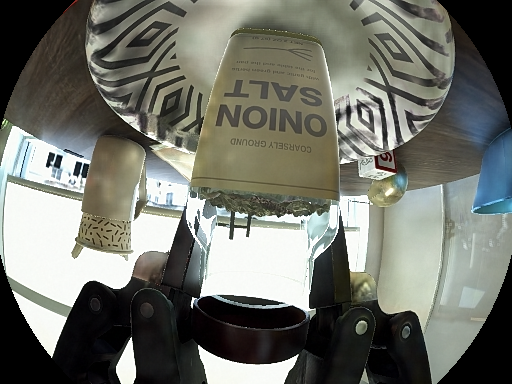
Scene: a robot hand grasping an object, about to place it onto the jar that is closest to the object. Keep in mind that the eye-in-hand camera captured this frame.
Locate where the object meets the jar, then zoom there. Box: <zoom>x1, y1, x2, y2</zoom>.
<zoom>180, 190, 370, 380</zoom>
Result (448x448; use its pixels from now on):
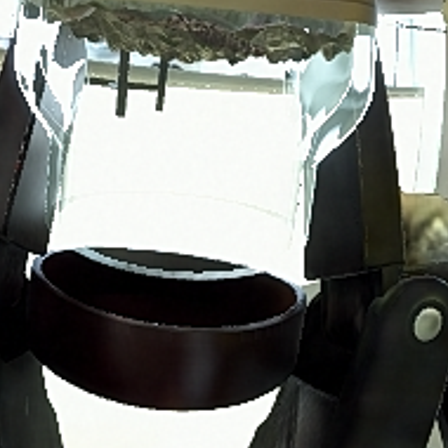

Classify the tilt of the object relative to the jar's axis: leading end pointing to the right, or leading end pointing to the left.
Right

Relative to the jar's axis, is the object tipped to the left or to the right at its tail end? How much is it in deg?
1.9° left

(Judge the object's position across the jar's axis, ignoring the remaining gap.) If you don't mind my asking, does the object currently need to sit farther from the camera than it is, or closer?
closer

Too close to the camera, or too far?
Too far.

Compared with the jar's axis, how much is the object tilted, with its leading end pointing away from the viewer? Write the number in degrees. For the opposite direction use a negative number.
9.8

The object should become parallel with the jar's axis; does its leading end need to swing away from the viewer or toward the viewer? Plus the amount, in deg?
9.8° toward

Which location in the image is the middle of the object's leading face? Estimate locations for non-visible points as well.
(169, 279)

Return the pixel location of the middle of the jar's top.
(176, 223)

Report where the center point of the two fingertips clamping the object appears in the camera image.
(198, 32)

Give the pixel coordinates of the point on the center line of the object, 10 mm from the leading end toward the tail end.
(161, 332)

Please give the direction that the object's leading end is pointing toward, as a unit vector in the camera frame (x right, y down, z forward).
[0.13, -0.93, 0.34]

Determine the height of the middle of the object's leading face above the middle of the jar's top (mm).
11.1

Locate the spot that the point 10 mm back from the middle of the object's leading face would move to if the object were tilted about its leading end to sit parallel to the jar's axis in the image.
(164, 328)

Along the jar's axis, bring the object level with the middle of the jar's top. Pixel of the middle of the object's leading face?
(176, 217)
